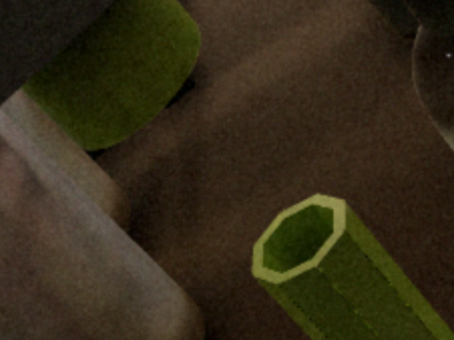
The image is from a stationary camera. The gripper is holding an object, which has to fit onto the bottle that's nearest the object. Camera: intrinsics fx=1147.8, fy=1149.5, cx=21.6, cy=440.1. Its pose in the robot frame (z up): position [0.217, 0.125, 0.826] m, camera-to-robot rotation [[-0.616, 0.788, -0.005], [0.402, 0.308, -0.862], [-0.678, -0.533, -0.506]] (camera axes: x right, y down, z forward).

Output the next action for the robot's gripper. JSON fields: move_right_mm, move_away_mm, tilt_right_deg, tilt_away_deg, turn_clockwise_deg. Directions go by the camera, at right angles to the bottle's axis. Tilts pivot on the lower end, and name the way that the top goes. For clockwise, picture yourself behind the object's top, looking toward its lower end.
{"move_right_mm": 1.8, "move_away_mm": 0.1, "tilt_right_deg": 0, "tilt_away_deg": -1, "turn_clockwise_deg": 0}
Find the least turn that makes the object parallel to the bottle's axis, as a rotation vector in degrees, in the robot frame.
[-1, 0, 0]
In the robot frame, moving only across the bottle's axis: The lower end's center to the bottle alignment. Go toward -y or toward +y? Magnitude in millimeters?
+y, 0.5 mm
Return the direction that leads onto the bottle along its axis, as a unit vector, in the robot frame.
[0.00, 0.00, -1.00]
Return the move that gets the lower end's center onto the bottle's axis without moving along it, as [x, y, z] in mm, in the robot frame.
[-1.8, 0.5, 0.0]
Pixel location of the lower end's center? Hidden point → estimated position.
[139, 90]
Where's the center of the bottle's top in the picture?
[296, 238]
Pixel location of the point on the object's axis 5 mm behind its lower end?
[108, 55]
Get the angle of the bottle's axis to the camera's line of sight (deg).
56.6°
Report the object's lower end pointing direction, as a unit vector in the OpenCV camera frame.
[0.69, 0.54, 0.49]
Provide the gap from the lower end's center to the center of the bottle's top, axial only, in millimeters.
26.5 mm
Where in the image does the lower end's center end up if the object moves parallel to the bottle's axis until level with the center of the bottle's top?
[284, 249]
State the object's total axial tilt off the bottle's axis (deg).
1.1°
